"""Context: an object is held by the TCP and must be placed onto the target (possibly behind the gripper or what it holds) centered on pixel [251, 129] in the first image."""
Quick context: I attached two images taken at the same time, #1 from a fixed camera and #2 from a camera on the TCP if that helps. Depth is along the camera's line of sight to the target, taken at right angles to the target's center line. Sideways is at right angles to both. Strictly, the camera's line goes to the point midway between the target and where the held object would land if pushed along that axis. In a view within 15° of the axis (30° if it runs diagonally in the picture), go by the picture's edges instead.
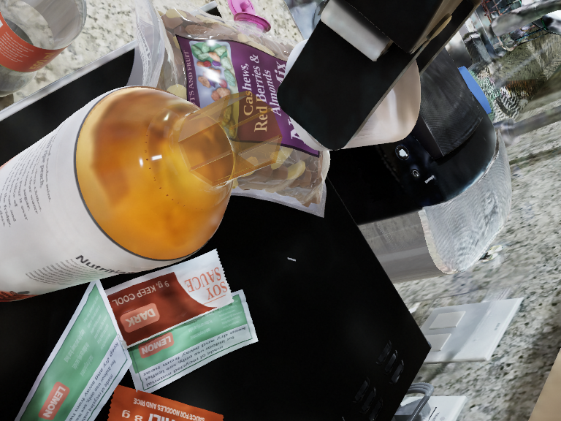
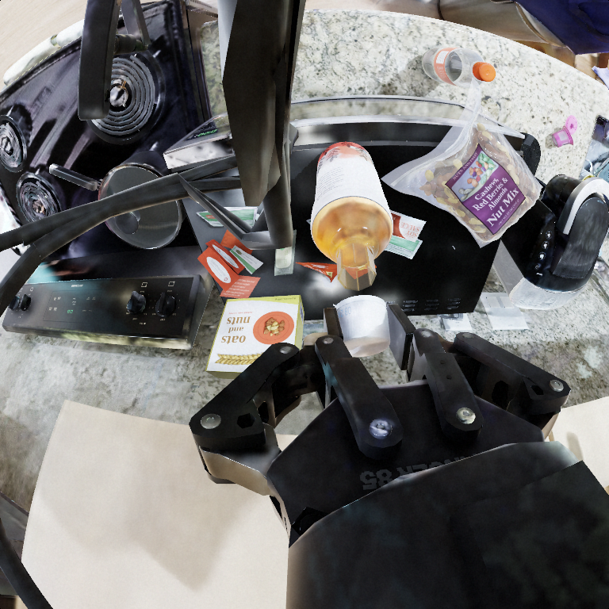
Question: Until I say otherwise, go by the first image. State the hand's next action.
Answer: Swing the object's tail end 12° toward the top of the picture and 3° toward the viewer, pivoting on its leading end. Move the object 0.08 cm toward the bottom of the picture. Then push it straight on.

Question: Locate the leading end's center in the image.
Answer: (317, 95)

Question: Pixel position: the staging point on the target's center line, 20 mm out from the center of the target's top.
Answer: (297, 108)

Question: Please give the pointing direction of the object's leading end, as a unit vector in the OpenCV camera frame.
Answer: [-0.78, 0.06, 0.62]

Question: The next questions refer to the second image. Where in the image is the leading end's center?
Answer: (360, 309)

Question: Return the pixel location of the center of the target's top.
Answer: (356, 277)

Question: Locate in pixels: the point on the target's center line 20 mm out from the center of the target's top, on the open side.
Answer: (359, 299)

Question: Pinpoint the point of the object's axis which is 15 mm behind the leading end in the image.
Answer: (362, 332)

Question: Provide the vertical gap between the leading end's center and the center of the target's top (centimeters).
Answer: 2.88

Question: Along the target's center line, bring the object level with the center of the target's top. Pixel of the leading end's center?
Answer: (356, 276)

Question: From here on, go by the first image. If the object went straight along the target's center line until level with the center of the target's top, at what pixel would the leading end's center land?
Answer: (249, 127)

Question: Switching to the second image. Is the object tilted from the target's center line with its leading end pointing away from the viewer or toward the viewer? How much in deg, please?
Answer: 12° toward

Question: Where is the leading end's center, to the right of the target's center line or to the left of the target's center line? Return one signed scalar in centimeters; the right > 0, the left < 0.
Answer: -0.02
